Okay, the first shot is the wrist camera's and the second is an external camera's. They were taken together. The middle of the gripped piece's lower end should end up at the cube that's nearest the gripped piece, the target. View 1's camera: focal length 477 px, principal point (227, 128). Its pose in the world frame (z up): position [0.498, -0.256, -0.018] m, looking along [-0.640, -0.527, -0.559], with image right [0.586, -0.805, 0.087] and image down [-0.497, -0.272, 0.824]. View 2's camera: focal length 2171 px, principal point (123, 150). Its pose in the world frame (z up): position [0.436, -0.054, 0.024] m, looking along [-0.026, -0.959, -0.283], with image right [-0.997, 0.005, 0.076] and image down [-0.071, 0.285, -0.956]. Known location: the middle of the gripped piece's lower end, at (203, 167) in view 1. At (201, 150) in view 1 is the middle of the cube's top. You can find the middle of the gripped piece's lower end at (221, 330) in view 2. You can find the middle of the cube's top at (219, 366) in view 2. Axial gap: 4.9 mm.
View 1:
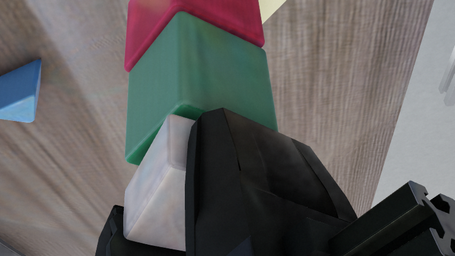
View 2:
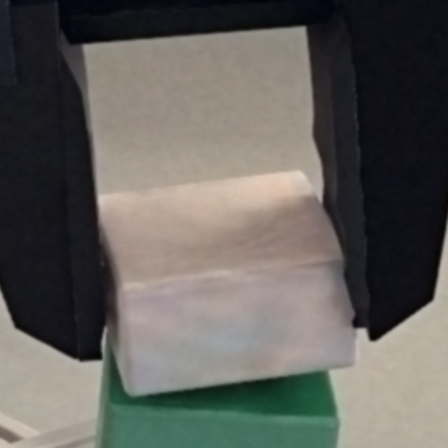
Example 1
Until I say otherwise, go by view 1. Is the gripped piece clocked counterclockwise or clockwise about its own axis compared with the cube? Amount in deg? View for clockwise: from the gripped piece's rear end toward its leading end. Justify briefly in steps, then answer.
Across its leading end, its midline runs from (144, 152) to (256, 181)
Matched to the cube, that would run from (148, 146) to (252, 186)
So it's rolled about 8° counterclockwise
Answer: Counterclockwise, 8 degrees
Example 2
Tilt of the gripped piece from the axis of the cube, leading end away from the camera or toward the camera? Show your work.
If it were straight, the gripped piece would be seen about 60° from end-on
It's seen about 50° from end-on
Its rear end leans 60 - 50 = 10° toward the camera, so its leading end points away from the camera
Answer: Away
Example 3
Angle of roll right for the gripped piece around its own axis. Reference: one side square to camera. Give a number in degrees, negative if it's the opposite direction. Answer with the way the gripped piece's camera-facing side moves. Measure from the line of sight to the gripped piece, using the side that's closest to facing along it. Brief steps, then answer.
Across its leading end, its midline runs from (144, 152) to (256, 181)
Square to the camera, that would run from (141, 172) to (264, 162)
So it's rolled about 28° right
Answer: 28
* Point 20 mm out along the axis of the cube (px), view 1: (206, 225)
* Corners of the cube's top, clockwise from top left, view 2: (106, 317), (322, 332), (343, 420), (104, 403)
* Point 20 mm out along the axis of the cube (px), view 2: (233, 220)
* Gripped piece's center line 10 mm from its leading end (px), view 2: (216, 261)
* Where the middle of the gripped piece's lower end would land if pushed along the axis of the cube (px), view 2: (218, 365)
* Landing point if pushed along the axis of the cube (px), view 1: (202, 150)
